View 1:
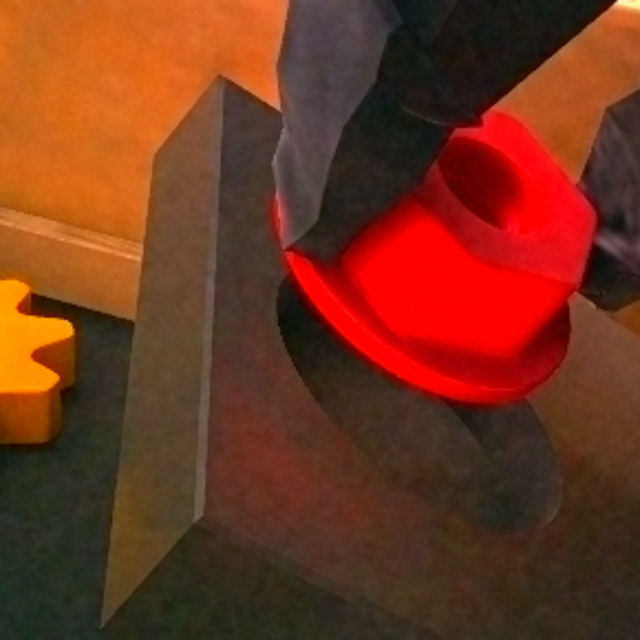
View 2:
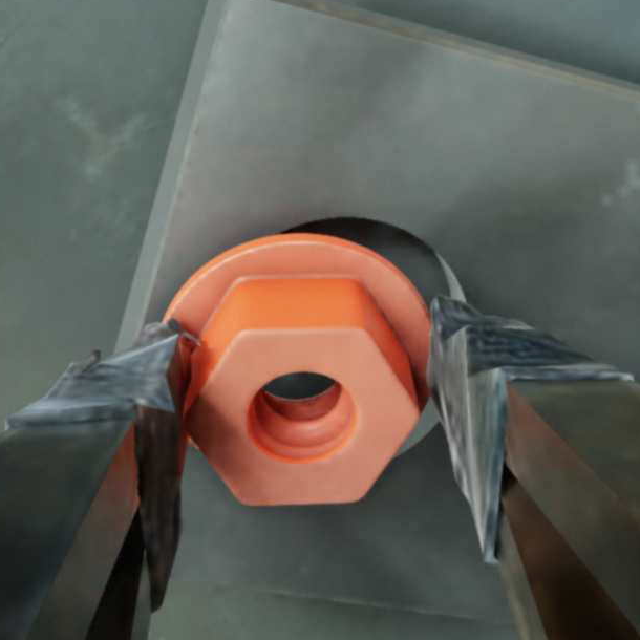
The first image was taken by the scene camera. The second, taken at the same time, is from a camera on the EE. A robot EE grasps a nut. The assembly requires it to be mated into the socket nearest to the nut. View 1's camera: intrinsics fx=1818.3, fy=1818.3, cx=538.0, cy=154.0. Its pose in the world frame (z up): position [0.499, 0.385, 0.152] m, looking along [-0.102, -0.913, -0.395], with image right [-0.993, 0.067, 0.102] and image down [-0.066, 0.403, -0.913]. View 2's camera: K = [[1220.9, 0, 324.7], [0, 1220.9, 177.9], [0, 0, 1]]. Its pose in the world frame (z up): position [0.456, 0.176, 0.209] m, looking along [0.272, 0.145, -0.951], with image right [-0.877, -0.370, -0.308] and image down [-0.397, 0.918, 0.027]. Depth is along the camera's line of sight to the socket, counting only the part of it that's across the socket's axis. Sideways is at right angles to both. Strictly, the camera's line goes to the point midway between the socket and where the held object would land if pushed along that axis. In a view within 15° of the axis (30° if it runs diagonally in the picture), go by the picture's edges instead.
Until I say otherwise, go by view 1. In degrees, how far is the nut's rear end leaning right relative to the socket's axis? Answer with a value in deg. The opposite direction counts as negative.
-1
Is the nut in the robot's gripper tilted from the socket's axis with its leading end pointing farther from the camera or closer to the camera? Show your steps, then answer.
If it were straight, the nut would be seen about 67° from end-on
It's seen about 55° from end-on
Its rear end leans 67 - 55 = 12° closer to the camera, so its leading end points farther from the camera
Answer: Farther
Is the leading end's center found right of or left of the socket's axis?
Left
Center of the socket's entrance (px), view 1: (424,391)
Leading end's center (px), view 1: (419,270)
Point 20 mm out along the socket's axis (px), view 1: (544,258)
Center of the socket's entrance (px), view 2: (336,351)
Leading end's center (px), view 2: (296,355)
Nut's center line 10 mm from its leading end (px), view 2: (300,401)
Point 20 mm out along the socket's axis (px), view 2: (373,419)
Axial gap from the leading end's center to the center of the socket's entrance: 10.4 mm
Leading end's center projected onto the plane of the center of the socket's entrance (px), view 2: (281,322)
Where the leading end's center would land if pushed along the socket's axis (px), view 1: (358,340)
